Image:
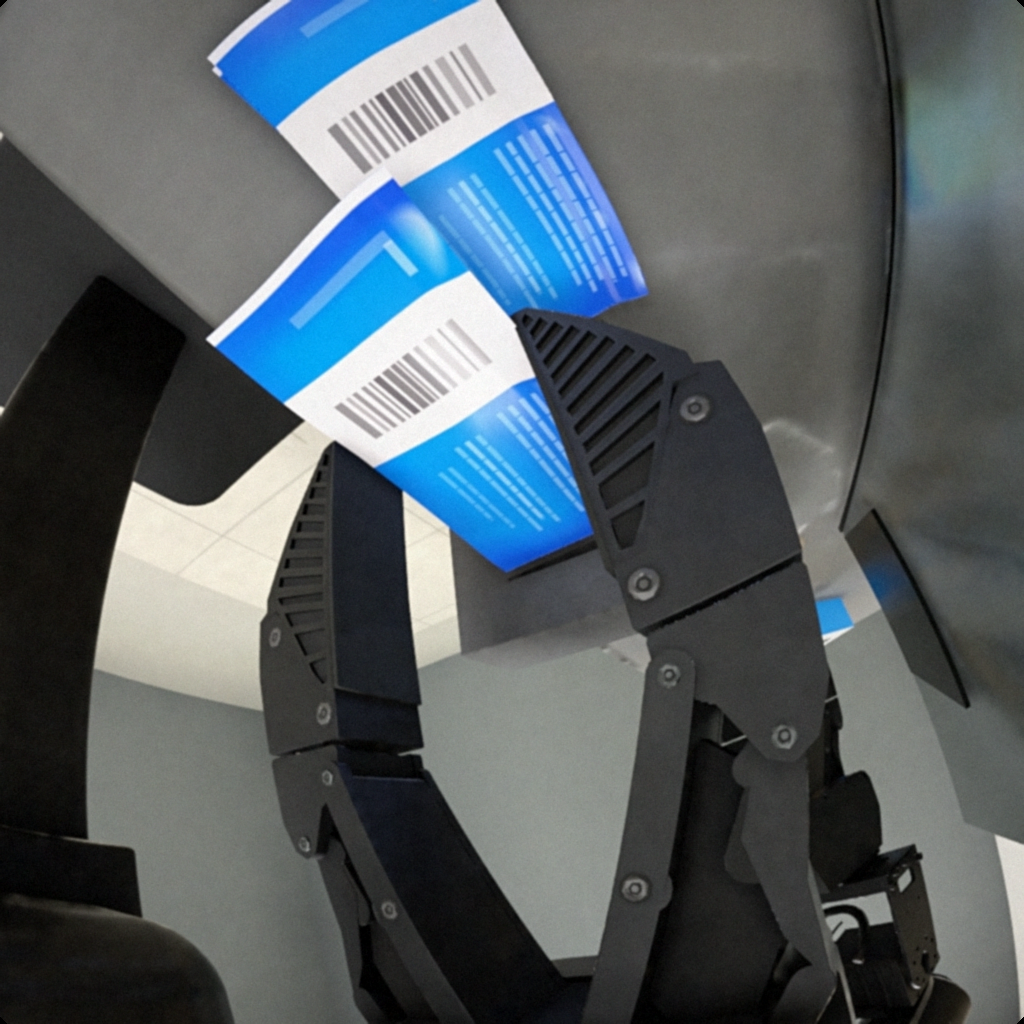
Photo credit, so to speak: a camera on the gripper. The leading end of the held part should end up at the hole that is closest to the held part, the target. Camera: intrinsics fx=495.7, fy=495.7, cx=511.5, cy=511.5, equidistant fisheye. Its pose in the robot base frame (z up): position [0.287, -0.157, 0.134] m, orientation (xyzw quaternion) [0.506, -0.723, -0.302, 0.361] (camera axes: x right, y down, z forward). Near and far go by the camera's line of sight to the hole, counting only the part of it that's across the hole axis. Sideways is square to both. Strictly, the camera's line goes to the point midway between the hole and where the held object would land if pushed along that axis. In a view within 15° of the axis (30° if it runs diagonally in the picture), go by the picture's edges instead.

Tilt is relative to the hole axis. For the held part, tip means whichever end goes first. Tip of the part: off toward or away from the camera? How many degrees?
Toward, 7°

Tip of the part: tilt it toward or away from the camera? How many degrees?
Away, 7°

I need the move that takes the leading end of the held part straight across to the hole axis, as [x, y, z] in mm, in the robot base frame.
[-0.4, 1.3, 1.0]

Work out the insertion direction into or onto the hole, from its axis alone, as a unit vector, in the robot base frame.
[-0.96, -0.29, 0.00]

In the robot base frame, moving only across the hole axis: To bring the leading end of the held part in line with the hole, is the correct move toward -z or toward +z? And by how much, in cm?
+z, 0.10 cm

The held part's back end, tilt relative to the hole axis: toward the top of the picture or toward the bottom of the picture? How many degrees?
up, 1°

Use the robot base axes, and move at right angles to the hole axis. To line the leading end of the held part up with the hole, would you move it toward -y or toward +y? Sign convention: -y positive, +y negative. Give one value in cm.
-0.13

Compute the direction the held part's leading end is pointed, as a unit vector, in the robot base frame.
[-0.94, -0.32, 0.12]

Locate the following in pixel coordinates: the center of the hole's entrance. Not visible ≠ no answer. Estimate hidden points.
(577, 550)

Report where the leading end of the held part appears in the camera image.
(575, 542)

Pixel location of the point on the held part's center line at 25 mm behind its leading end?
(539, 507)

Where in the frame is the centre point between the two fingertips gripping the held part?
(446, 402)

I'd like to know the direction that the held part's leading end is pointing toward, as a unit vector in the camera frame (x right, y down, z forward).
[0.54, 0.48, 0.69]

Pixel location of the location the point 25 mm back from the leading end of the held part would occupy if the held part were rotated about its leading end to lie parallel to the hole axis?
(543, 513)

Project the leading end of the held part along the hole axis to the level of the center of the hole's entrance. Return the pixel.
(579, 546)

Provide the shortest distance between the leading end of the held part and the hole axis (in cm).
0.17 cm
